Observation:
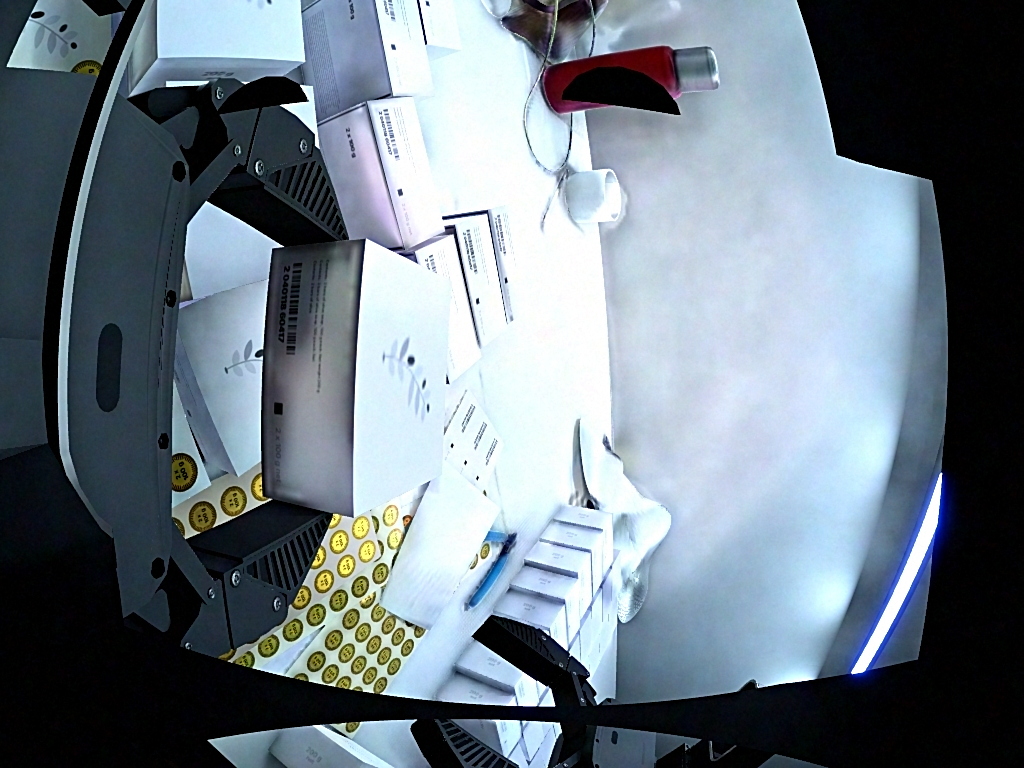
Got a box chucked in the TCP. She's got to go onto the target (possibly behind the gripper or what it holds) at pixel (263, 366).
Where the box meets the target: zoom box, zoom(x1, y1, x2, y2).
zoom(80, 140, 510, 570)
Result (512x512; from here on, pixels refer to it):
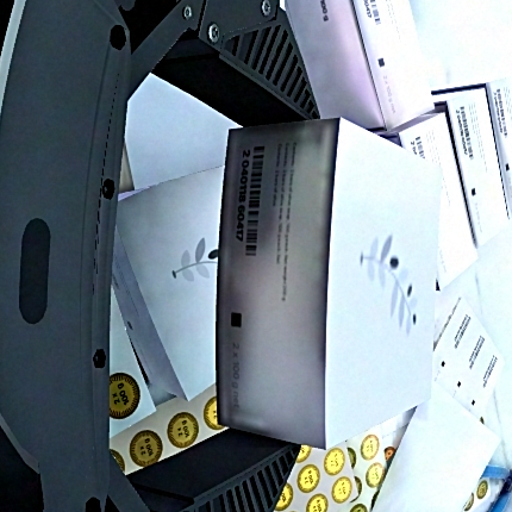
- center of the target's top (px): (218, 269)
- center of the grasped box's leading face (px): (290, 278)
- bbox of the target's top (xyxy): [108, 145, 308, 402]
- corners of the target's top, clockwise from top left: (108, 204), (256, 145), (308, 319), (188, 402)
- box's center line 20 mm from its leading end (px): (331, 280)
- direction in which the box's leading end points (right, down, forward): [-0.97, -0.06, 0.24]
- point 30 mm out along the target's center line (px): (250, 272)
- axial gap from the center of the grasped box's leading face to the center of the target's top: 70.3 mm
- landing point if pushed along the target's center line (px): (205, 269)
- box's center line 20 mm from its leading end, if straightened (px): (322, 281)
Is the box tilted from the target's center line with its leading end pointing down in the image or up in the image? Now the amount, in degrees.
down, 1°
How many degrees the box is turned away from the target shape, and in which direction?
26° clockwise
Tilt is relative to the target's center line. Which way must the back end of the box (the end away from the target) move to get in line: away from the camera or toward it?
Toward it
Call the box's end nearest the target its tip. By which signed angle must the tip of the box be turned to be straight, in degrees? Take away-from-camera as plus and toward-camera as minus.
+16°
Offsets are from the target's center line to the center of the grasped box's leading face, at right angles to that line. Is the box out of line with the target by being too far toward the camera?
Yes
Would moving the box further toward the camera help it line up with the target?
No
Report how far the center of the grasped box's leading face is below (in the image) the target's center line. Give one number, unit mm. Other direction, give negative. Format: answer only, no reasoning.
+0.6
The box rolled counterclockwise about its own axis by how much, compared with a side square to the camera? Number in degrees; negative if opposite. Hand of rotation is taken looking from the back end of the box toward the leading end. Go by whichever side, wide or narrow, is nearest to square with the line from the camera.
+2
